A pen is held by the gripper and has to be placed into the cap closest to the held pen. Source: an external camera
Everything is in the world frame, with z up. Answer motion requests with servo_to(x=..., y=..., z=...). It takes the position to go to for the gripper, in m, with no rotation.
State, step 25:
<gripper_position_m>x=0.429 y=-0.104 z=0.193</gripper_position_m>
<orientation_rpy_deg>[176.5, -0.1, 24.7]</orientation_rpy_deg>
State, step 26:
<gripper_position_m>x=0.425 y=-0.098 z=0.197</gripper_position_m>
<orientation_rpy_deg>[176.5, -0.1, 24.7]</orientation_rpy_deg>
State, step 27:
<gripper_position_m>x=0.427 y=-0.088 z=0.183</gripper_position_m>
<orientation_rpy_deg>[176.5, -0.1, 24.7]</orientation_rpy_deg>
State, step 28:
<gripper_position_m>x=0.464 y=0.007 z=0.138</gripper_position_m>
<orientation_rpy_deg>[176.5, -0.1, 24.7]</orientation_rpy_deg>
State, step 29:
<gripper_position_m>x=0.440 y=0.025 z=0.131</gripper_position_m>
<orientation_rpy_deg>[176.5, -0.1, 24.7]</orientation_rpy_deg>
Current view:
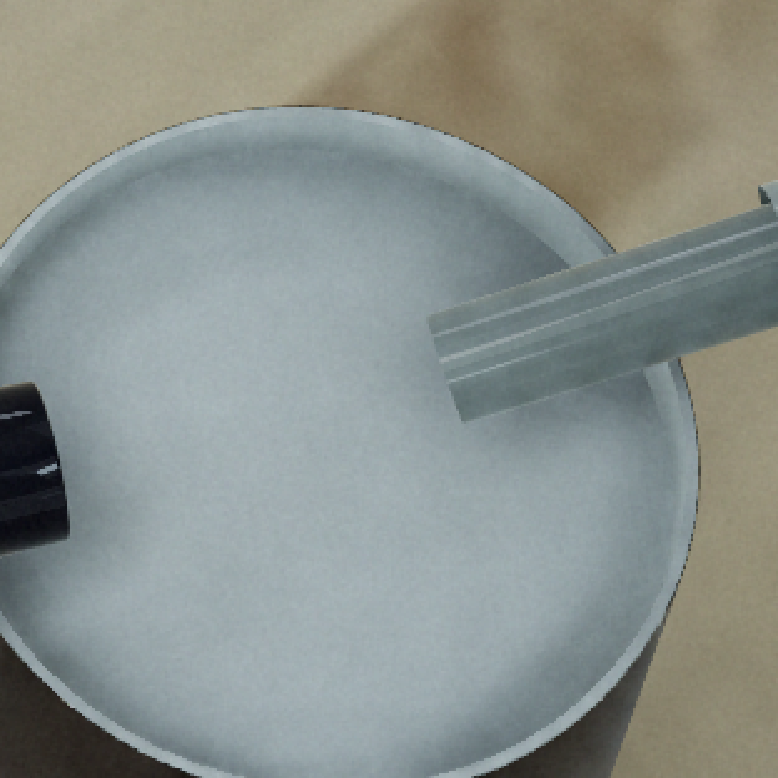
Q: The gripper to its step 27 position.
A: servo_to(x=0.427, y=-0.088, z=0.183)
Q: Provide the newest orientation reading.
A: [176.5, -0.1, 24.7]
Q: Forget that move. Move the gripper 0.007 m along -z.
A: servo_to(x=0.440, y=0.025, z=0.124)
